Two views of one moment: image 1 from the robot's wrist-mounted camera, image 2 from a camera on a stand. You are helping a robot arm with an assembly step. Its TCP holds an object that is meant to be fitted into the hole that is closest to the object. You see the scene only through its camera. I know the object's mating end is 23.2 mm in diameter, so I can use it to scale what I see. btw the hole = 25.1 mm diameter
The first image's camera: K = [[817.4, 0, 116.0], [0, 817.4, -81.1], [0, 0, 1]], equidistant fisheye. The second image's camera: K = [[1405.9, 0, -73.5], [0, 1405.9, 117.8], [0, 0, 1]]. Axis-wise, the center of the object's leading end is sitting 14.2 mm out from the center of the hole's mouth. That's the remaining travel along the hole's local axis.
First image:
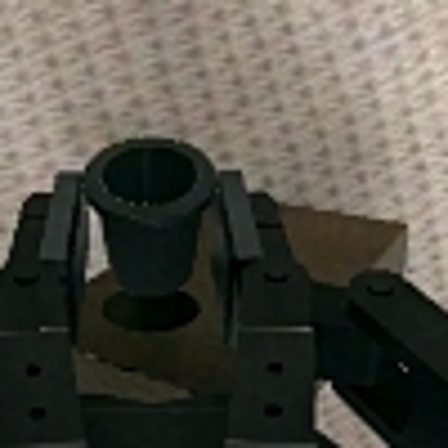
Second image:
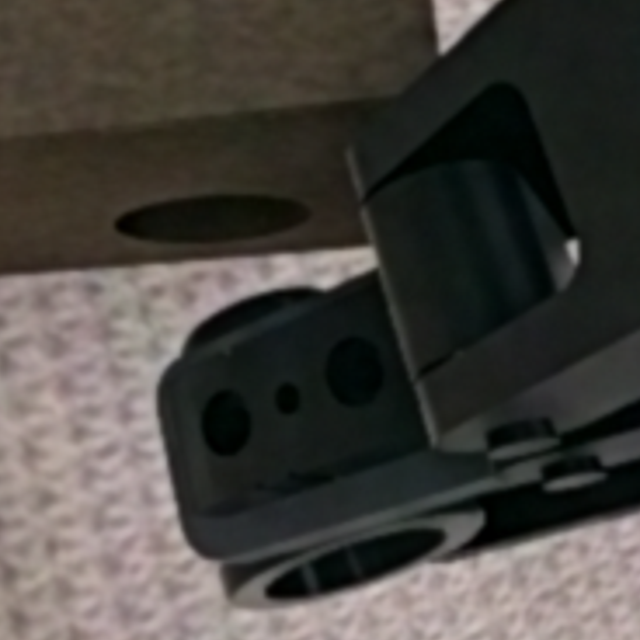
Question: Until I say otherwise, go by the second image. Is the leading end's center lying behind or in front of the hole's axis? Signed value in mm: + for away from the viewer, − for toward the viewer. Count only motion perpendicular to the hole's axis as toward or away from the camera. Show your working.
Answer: The second image: leading end at (256, 322), hole at (211, 220)
The first image: leading end at (151, 269), hole at (150, 308)
Let g be the gap along the axis, d the offset away from the second image's camera, and s the offset to the right in the second image
s ≈ 4.4 mm
In the second image it looks 12.8 mm out along the axis: 0.97 g + 0.24 d = 12.8
In the first image it looks 0.2 mm across the axis (right is positive): -0.78 d - 0.63 s = 0.2
Solving: g = 14.1 mm, d = -3.8 mm
=> -3.8

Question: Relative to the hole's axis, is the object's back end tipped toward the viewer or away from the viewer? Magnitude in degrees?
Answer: 12° toward

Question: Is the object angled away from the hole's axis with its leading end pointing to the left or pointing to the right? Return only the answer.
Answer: left

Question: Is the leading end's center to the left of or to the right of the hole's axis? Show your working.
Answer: Leading end at (256, 322), hole at (211, 220)
Gap along the axis ≈ 14.2 mm
Pushed straight in, it lands at (246, 211)
Its miss has a component of 35.1 px to the right
Scale that way ≈ 8.01 px/mm
Offset = 35.1 / 8.01 = 4.4 mm
=> right
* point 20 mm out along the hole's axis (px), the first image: (150, 238)
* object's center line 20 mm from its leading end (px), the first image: (150, 208)
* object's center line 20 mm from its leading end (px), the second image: (319, 476)
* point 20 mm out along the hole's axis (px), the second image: (224, 376)
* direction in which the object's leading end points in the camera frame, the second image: [-0.24, -0.81, 0.54]
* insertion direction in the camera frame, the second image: [-0.01, -0.95, 0.32]
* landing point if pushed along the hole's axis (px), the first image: (151, 318)
